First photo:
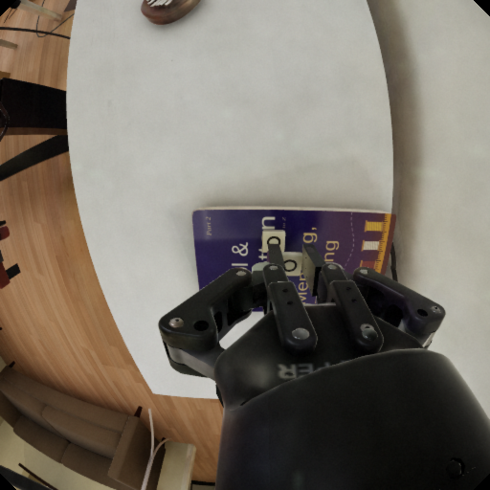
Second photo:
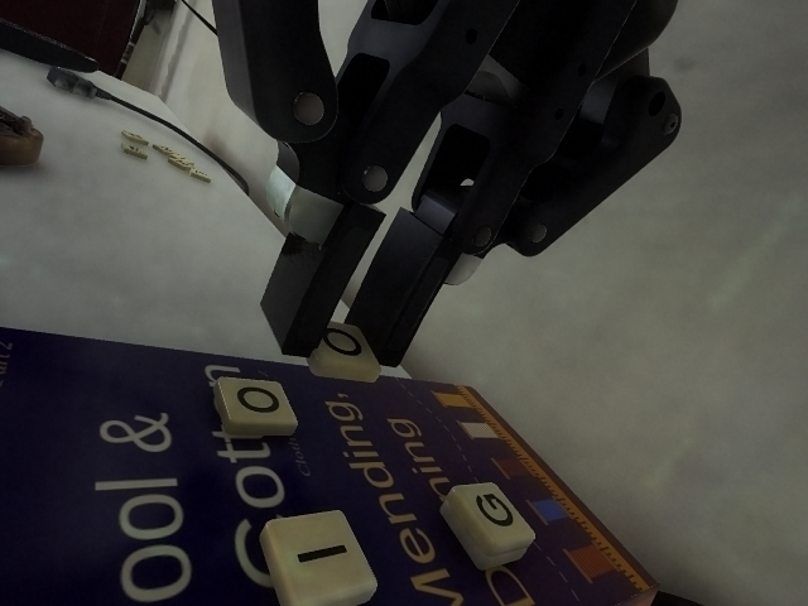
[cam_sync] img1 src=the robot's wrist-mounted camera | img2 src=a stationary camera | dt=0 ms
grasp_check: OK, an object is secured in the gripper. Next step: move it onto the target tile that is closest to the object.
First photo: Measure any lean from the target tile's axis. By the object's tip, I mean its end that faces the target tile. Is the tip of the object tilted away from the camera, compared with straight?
No
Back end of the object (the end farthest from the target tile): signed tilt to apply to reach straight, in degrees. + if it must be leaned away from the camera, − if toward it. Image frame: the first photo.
-6°
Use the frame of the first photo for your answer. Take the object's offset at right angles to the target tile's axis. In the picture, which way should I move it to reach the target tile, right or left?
left
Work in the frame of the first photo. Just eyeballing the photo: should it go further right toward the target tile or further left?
It should go further left.
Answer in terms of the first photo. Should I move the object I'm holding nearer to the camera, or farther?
I should move it nearer.
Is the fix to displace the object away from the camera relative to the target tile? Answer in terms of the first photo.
No
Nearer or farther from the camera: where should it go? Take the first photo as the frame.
nearer
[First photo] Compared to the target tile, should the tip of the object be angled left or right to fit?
Left.
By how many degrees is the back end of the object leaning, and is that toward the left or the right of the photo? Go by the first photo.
3°, toward the left.
